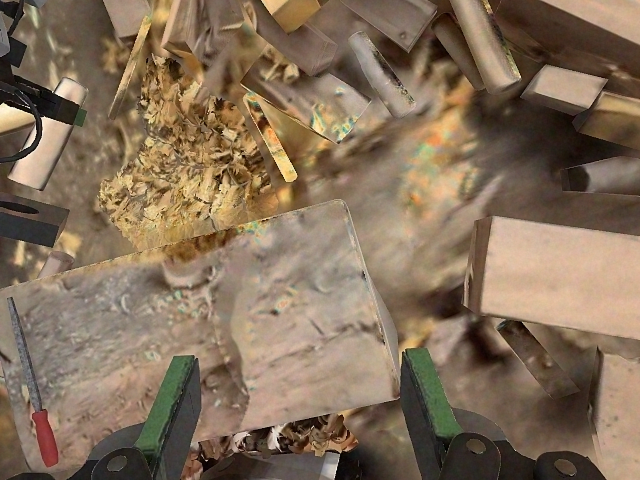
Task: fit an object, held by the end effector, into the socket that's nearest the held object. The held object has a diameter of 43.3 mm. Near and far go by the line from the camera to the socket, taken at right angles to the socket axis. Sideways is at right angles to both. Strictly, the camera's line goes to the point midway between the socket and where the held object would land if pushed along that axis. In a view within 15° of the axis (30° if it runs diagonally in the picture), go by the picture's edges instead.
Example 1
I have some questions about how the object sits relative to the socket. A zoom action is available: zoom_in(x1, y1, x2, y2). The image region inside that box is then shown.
zoom_in(0, 90, 170, 260)
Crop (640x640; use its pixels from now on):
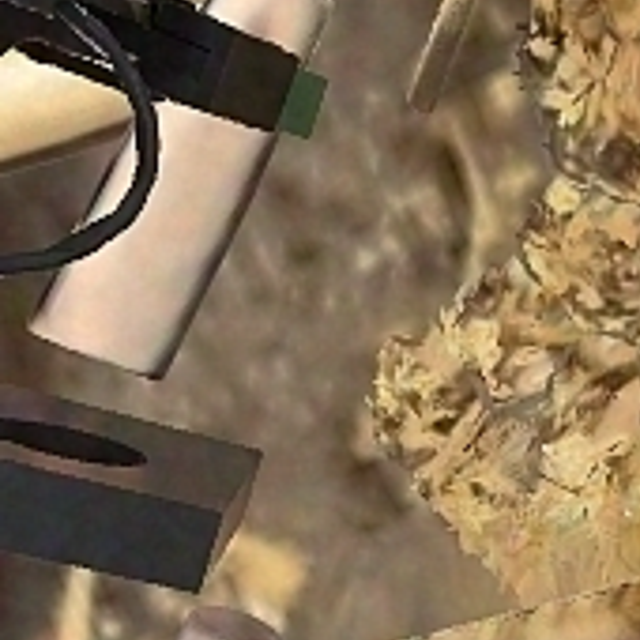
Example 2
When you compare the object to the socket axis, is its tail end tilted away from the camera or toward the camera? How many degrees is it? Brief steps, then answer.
If it were straight, the object would be seen about 80° from end-on
It's seen about 87° from end-on
Its tail end leans 87 - 80 = 7° away from the camera, so its leading end points toward the camera
Final answer: 7° away
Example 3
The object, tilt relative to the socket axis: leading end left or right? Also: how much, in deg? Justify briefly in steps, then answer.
Leading end at (94, 355)
50 mm back along its center line: (159, 227)
If it were straight, that would be at (133, 219)
The difference has a component of 26.9 px right
At about 3.44 px/mm, that's 26.9 / 3.44 = 7.8 mm
Its tail end leans asin(7.8 / 50) = 9° that way, so its leading end points left
Final answer: 9° left
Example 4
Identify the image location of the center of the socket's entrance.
(67, 442)
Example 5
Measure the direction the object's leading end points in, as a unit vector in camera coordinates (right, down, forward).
[-0.40, 0.91, -0.09]
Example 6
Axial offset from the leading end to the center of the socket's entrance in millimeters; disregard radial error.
32.5 mm
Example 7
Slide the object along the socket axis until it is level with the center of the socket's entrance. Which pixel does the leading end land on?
(69, 443)
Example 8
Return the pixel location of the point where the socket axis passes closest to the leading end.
(92, 355)
